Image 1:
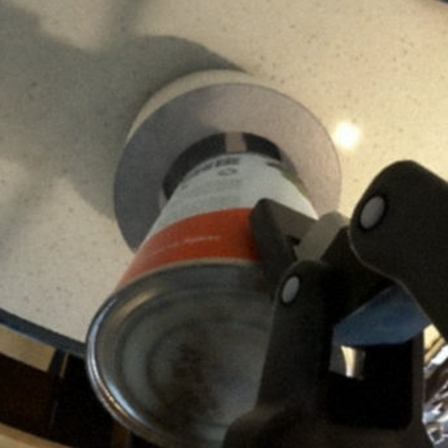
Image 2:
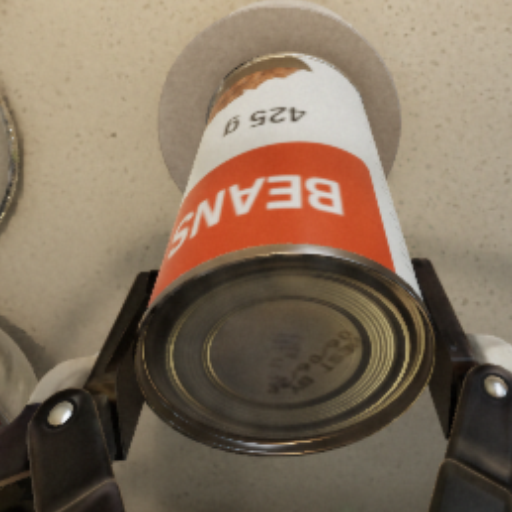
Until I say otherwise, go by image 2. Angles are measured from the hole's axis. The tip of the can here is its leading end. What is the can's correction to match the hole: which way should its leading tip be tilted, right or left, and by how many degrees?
Right, 2 degrees
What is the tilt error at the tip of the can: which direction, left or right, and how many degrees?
Left, 2°
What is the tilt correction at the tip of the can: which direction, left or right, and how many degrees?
Right, 2°
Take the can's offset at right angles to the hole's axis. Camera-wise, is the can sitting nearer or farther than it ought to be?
nearer
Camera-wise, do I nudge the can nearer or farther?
farther
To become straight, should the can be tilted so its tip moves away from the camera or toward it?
It should be tilted so its tip moves away from the camera.
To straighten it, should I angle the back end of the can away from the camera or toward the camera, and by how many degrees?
Toward the camera, 13 degrees
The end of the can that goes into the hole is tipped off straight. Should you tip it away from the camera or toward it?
away
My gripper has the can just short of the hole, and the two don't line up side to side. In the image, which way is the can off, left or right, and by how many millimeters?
Right, 4 mm
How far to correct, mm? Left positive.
4 mm
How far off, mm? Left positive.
-4 mm
